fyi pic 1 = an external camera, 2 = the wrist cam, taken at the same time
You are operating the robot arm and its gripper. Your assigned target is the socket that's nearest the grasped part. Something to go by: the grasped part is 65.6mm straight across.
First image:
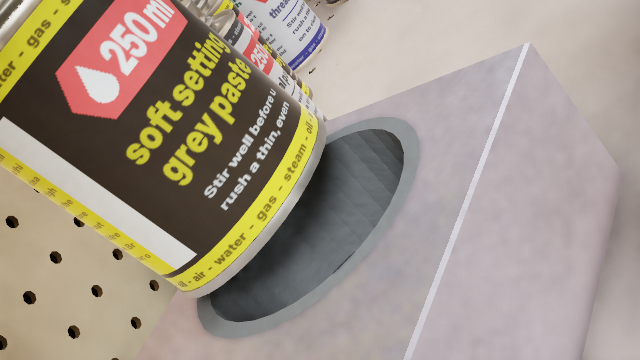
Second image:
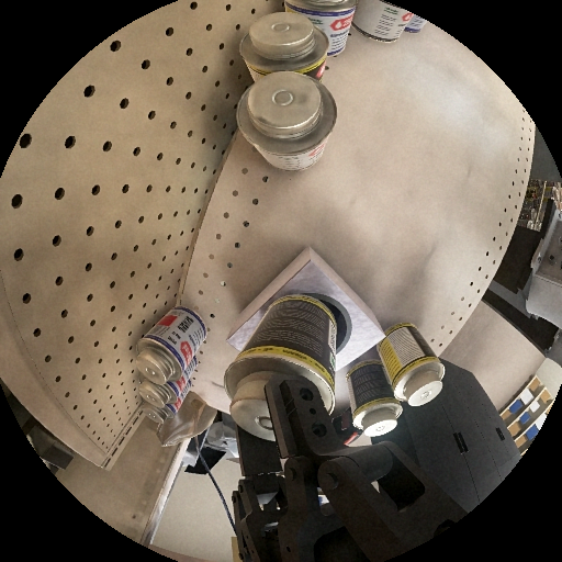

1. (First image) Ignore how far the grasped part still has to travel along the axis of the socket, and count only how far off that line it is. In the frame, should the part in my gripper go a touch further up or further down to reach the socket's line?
up

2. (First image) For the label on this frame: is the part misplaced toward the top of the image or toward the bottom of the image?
Bottom

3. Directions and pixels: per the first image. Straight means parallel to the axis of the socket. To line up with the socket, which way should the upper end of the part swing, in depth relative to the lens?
Toward the lens

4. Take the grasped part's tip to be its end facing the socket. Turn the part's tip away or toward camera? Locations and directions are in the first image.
away

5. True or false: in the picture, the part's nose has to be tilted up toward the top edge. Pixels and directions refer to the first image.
False

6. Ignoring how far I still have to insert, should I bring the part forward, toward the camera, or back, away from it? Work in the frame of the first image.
I should bring it forward.

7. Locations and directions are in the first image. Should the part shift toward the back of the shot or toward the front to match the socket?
Toward the front
